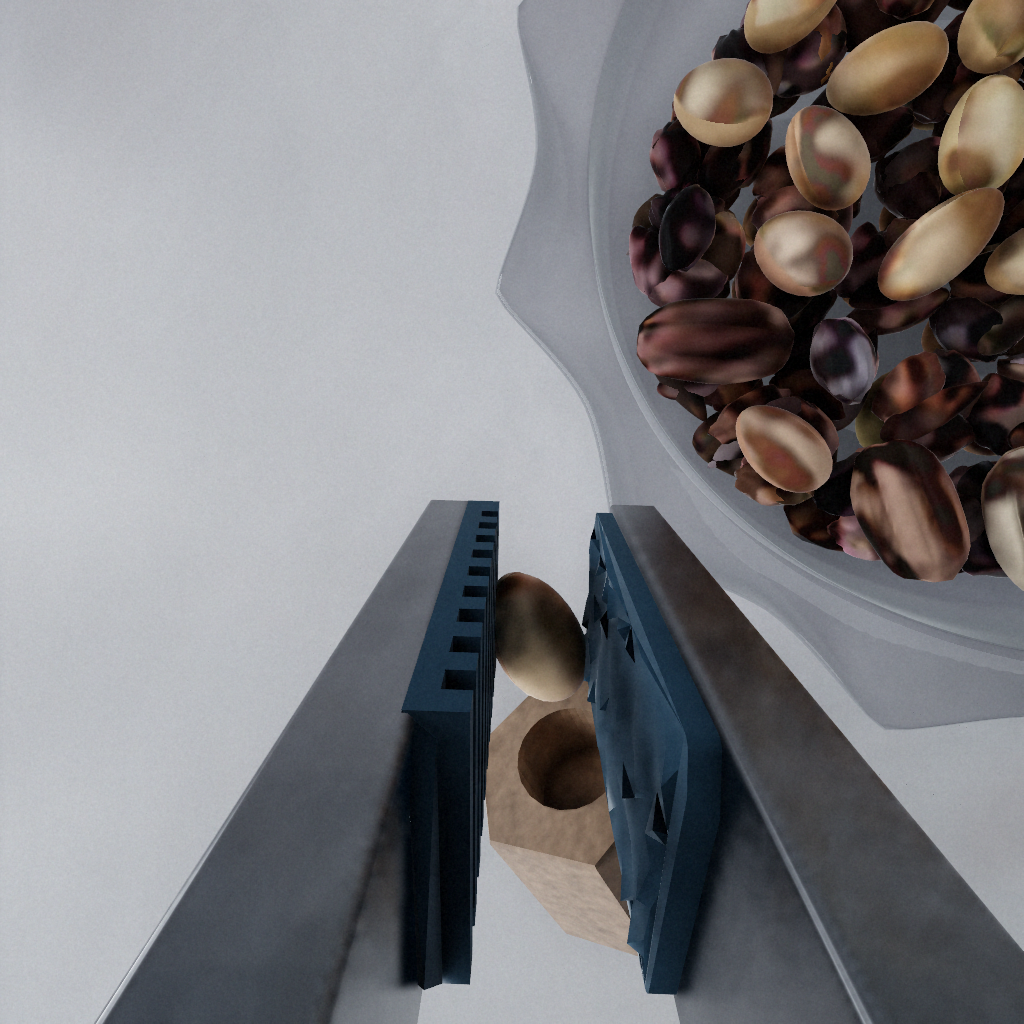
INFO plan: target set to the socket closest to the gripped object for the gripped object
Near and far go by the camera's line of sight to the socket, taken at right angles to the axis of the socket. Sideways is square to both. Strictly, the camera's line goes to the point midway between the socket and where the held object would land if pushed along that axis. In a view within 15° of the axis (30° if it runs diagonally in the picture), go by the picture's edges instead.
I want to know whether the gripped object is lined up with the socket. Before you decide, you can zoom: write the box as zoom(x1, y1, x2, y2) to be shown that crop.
zoom(450, 470, 880, 900)
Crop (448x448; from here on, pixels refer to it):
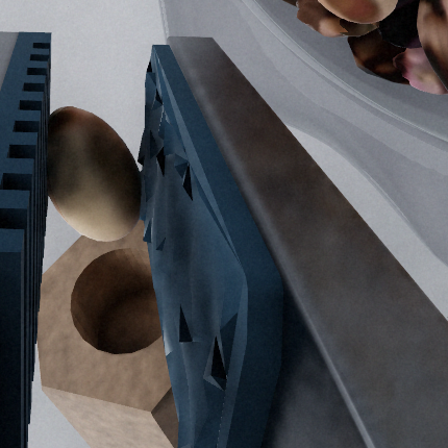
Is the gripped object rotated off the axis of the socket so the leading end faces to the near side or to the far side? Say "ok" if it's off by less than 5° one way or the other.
near side
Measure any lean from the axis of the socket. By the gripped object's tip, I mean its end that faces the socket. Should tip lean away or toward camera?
away
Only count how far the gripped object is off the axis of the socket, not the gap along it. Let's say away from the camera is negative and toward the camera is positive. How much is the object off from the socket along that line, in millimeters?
+2 mm
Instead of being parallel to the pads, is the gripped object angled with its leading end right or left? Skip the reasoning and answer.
right
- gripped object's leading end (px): [115, 230]
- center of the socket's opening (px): [121, 297]
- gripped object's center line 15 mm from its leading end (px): [76, 144]
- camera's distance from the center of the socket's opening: 9.5 cm
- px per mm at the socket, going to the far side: 5.7
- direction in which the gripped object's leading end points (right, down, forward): [0.37, 0.85, 0.37]
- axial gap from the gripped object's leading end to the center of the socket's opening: 16 mm
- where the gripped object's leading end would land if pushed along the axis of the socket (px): [151, 295]
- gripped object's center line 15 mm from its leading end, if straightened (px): [75, 156]
